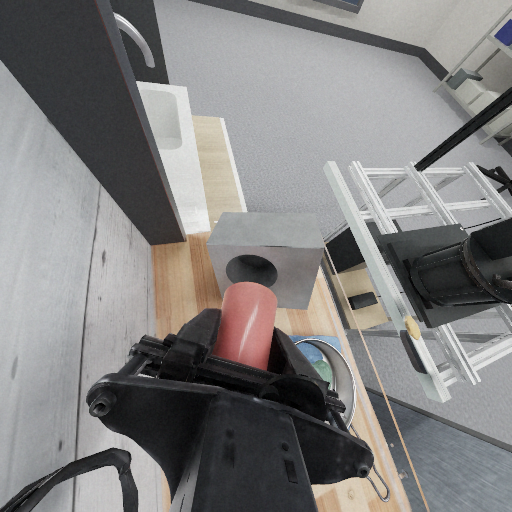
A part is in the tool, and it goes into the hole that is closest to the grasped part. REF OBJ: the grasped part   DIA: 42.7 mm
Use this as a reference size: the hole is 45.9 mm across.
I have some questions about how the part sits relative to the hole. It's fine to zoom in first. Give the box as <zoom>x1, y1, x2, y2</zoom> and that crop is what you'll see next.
<zoom>160, 220, 330, 390</zoom>
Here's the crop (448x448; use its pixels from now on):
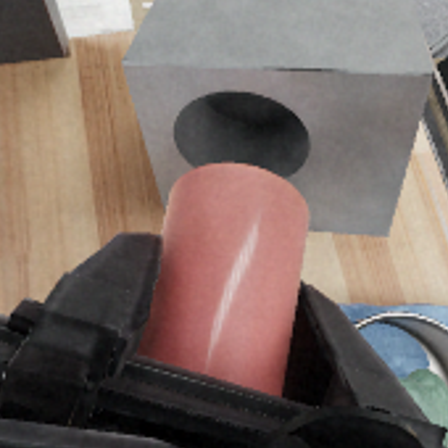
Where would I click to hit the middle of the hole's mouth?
[240, 143]
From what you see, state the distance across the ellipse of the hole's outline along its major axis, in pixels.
138
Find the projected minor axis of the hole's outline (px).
92
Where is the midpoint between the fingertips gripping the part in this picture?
[217, 298]
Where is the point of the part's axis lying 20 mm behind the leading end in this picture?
[227, 272]
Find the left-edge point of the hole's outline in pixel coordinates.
[173, 131]
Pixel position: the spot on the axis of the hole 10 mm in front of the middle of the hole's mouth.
[236, 166]
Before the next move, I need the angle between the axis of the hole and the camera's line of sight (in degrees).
48
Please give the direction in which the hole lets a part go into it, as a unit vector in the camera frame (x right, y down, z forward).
[0.11, -0.66, 0.74]
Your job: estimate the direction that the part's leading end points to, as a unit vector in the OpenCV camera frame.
[0.13, -0.61, 0.78]
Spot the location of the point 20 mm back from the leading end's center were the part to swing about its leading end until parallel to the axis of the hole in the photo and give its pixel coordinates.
[228, 274]
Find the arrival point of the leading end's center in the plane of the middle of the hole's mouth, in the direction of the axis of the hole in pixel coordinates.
[248, 153]
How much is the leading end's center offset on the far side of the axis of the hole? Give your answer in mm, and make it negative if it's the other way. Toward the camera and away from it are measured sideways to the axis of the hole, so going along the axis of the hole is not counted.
4.6
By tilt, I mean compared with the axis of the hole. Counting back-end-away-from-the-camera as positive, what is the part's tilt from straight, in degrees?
-4 degrees
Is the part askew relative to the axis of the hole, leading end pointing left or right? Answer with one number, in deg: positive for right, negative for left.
1
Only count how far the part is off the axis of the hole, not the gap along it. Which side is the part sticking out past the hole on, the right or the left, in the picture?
right
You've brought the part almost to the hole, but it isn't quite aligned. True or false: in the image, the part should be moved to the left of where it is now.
True
